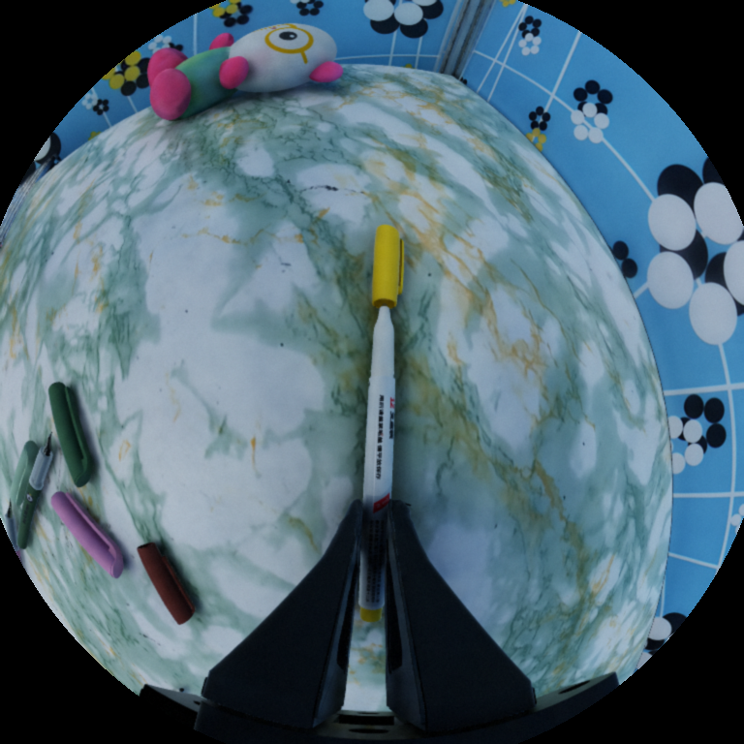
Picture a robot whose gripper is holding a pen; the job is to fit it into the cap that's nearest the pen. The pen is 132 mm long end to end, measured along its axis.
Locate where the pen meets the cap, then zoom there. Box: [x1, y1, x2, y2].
[340, 270, 440, 370]
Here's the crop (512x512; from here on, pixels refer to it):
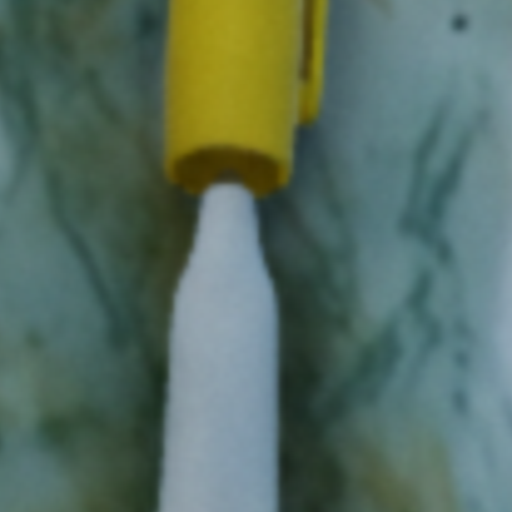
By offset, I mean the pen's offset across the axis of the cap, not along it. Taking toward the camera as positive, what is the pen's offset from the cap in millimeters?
2.0 mm
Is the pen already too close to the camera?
Yes
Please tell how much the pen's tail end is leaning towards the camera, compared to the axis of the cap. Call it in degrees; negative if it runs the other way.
+2
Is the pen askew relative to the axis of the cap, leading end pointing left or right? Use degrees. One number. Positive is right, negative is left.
-1
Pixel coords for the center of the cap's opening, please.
(227,173)
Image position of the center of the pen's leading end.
(229,169)
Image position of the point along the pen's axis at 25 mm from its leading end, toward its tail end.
(219,458)
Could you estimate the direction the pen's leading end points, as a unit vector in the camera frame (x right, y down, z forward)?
[0.04, -0.97, 0.25]
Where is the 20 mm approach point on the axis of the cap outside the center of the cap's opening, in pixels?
(215,400)
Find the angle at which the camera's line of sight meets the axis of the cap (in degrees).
63°
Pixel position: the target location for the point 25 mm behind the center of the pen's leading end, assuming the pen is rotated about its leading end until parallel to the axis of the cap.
(213,461)
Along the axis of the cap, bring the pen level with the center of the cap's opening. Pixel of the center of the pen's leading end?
(229,163)
